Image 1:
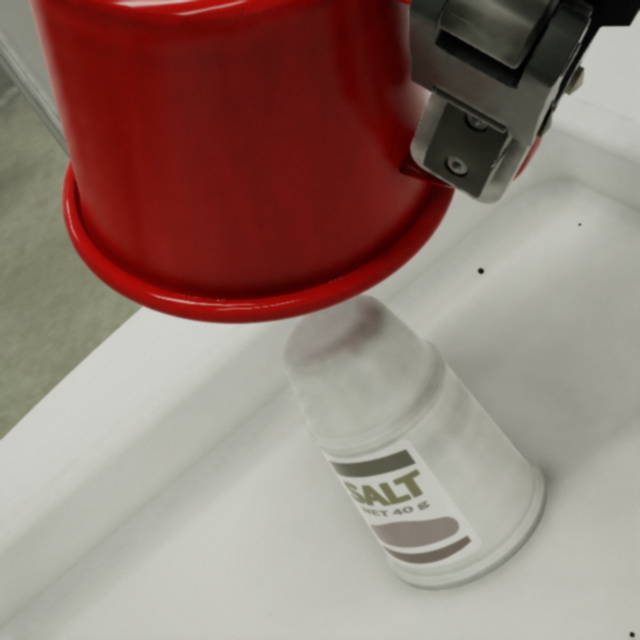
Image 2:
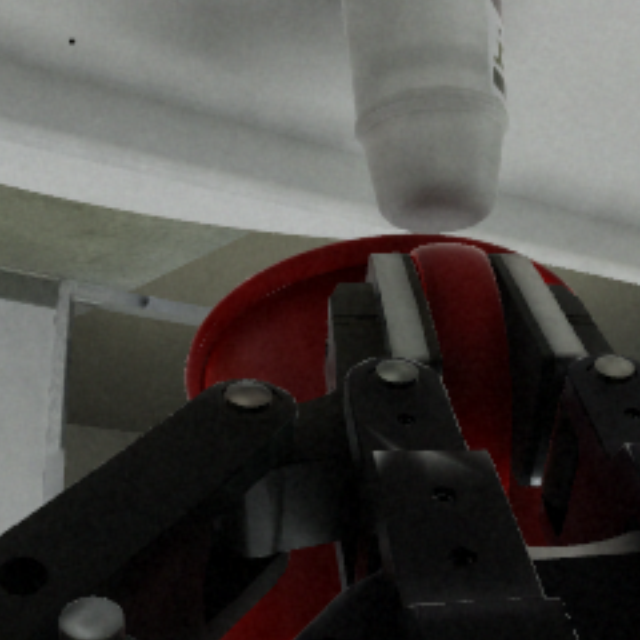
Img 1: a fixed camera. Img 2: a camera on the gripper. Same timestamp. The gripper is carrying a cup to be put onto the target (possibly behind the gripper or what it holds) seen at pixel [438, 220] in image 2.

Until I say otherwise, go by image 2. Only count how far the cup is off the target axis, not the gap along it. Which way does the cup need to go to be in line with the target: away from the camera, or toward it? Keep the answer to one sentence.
It needs to go toward the camera.

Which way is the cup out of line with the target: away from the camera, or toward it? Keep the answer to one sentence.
It is out of line away from the camera.

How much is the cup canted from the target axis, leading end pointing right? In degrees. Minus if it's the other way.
-4

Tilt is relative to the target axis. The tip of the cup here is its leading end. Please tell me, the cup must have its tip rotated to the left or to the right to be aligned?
To the right.

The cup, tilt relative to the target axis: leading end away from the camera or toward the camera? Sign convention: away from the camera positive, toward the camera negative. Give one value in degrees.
+27

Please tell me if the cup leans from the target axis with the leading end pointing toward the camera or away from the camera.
Away
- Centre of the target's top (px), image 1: (325, 324)
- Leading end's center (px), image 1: (261, 181)
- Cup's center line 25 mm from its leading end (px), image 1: (246, 99)
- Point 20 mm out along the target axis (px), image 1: (282, 263)
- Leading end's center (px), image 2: (390, 371)
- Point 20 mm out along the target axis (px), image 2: (442, 303)
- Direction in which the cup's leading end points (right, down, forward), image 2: [0.02, -0.60, 0.80]
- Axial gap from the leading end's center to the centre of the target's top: 35.2 mm
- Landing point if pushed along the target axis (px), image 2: (386, 225)
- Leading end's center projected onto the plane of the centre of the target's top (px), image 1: (336, 291)

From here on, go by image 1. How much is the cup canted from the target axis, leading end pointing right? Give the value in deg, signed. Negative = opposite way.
-18

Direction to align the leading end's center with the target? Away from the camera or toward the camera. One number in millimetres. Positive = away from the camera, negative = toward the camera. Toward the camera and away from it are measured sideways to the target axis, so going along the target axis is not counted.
-10.3

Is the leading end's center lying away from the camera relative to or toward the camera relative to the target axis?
Away
